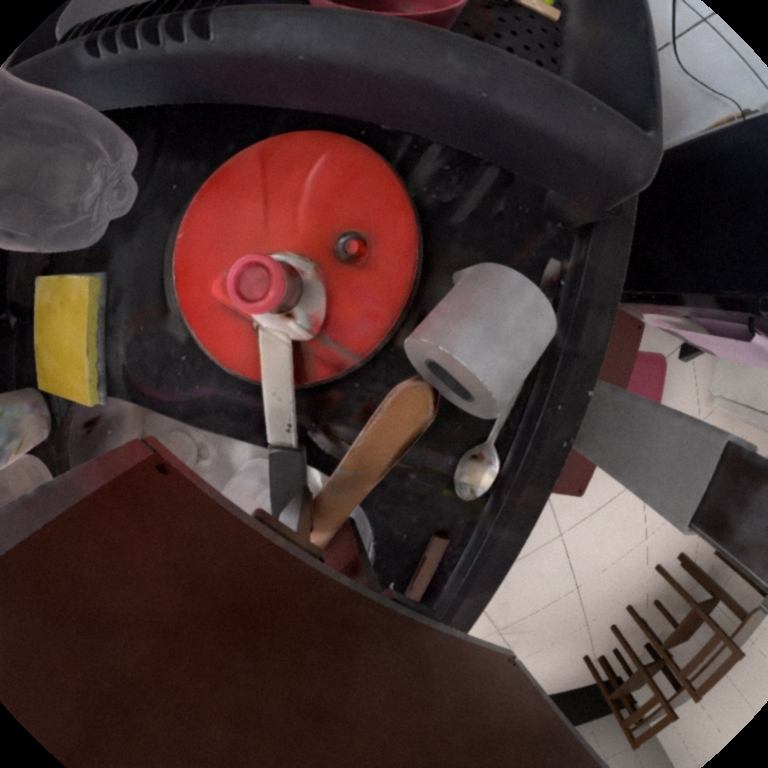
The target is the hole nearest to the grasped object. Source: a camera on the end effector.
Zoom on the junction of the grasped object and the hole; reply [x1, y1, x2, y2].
[320, 300, 530, 510]
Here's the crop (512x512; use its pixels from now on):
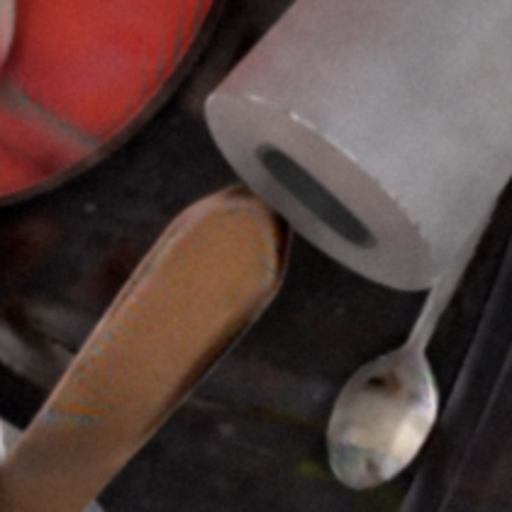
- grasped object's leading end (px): (264, 206)
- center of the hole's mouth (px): (315, 197)
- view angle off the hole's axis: 72 deg
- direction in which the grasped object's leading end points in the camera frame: [0.61, -0.76, 0.20]
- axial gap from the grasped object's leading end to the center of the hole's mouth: 5.6 mm
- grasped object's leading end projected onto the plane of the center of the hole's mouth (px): (279, 187)
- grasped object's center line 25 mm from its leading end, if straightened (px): (191, 291)
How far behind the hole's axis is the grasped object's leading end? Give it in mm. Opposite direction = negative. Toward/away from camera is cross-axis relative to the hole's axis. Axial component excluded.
+11.1
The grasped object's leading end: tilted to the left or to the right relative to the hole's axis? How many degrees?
left, 3 deg
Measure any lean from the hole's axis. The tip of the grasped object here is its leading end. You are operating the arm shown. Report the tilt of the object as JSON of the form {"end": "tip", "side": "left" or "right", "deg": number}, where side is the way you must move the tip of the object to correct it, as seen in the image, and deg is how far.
{"end": "tip", "side": "right", "deg": 3}
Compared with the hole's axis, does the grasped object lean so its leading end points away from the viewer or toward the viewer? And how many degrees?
away, 1 deg
